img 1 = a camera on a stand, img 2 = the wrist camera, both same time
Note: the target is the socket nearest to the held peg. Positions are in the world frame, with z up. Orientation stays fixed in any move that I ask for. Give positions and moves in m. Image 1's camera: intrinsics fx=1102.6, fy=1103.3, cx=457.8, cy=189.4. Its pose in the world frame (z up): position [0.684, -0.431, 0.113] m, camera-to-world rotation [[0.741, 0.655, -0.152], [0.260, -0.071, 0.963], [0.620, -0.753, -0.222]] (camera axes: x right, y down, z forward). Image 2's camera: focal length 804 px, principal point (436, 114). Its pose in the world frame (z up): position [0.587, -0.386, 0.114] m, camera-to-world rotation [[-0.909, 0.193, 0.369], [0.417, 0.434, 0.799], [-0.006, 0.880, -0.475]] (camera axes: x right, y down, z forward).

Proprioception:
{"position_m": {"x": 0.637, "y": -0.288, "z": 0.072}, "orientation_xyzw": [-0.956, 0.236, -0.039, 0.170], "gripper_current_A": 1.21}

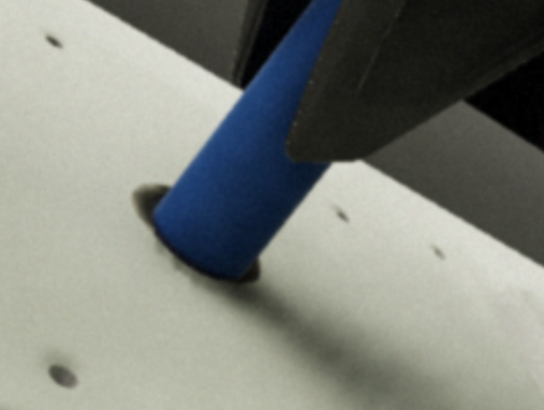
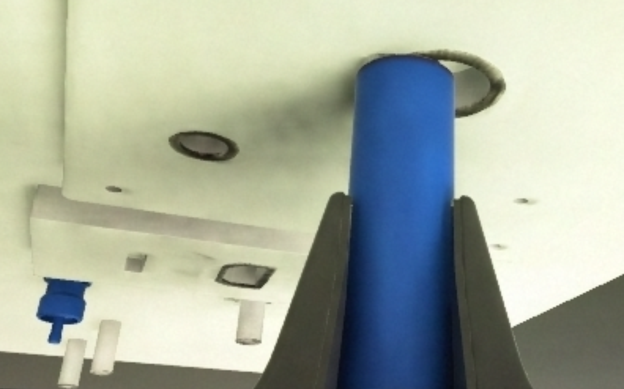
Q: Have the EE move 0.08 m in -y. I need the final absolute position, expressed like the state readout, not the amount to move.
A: {"x": 0.637, "y": -0.368, "z": 0.072}

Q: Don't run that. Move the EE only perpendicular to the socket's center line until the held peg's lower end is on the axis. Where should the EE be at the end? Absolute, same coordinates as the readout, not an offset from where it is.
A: {"x": 0.634, "y": -0.282, "z": 0.072}
